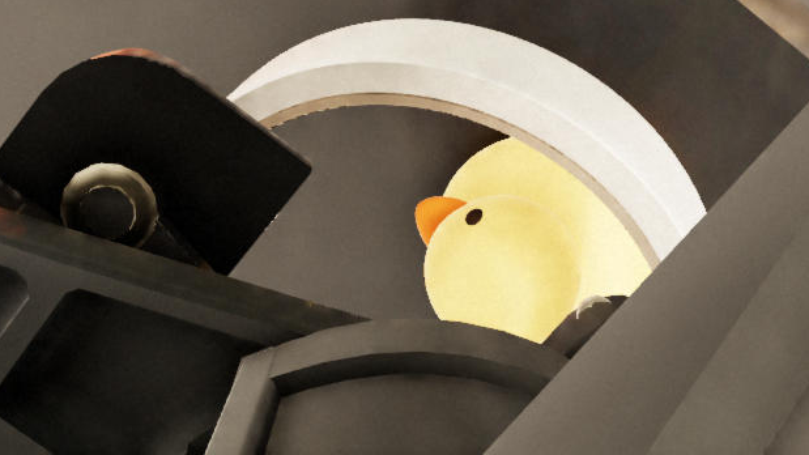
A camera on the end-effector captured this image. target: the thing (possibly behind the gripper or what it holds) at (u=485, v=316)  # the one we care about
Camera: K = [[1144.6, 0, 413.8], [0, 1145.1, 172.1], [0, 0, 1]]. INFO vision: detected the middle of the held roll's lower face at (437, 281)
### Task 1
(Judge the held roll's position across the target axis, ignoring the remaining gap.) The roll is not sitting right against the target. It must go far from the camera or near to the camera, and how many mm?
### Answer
Far from the camera, by 8 mm.

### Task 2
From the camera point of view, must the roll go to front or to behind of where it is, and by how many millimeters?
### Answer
To behind, 8 mm

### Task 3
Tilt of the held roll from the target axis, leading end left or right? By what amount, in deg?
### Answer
0°

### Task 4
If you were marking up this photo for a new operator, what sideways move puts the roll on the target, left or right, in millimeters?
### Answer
Right, 10 mm

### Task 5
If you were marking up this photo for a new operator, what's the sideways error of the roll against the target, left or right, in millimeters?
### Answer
Left, 10 mm

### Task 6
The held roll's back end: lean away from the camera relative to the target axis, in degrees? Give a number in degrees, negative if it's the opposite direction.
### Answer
-1

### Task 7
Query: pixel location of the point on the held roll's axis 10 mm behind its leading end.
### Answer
(422, 314)

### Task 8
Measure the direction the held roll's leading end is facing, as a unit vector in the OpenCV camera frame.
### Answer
[0.26, -0.43, 0.87]

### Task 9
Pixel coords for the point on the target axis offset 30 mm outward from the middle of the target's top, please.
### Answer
(442, 426)

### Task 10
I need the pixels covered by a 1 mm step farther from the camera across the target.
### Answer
4.8

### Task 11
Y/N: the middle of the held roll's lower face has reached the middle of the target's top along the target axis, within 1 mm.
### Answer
No

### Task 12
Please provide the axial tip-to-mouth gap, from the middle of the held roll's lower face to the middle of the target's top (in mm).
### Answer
8

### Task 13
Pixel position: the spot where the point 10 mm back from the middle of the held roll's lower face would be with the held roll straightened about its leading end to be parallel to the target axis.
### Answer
(421, 314)

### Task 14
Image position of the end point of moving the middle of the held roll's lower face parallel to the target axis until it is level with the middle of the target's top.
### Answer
(448, 257)
